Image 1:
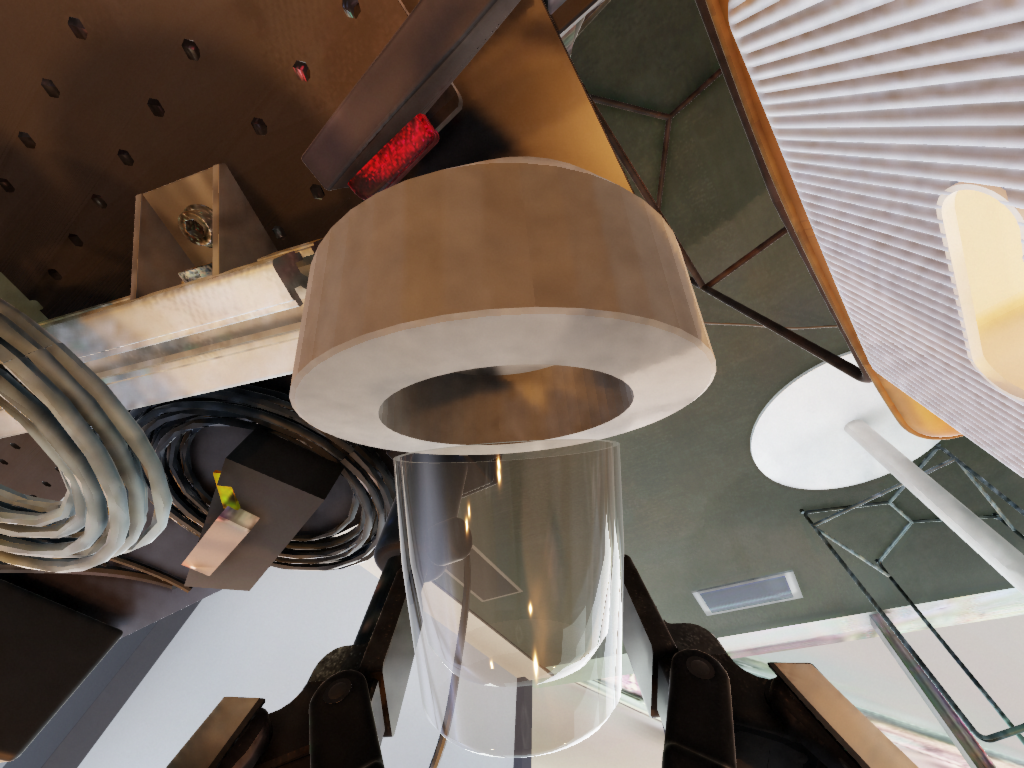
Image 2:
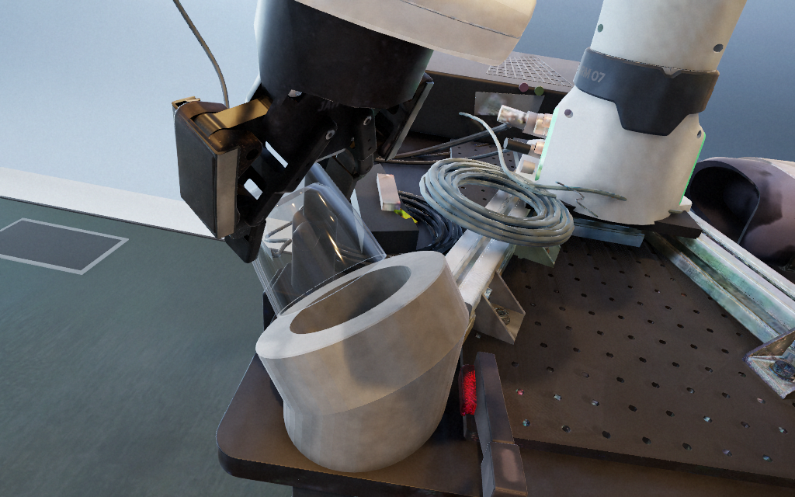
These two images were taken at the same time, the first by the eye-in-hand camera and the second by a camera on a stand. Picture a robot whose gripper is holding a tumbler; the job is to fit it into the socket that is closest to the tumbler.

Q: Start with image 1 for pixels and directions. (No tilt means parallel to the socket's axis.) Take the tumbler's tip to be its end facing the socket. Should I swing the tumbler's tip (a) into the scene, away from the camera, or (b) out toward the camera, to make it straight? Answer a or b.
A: a

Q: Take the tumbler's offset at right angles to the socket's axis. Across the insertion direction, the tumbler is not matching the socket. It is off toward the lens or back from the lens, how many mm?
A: Back from the lens, 13.4 mm.

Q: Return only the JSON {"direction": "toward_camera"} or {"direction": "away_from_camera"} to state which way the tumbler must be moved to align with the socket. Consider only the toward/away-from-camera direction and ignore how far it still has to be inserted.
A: {"direction": "toward_camera"}

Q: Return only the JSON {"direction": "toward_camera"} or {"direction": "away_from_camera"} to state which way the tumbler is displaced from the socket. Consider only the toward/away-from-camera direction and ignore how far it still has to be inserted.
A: {"direction": "away_from_camera"}

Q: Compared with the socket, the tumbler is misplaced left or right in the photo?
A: Left

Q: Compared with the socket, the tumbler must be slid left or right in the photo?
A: Right
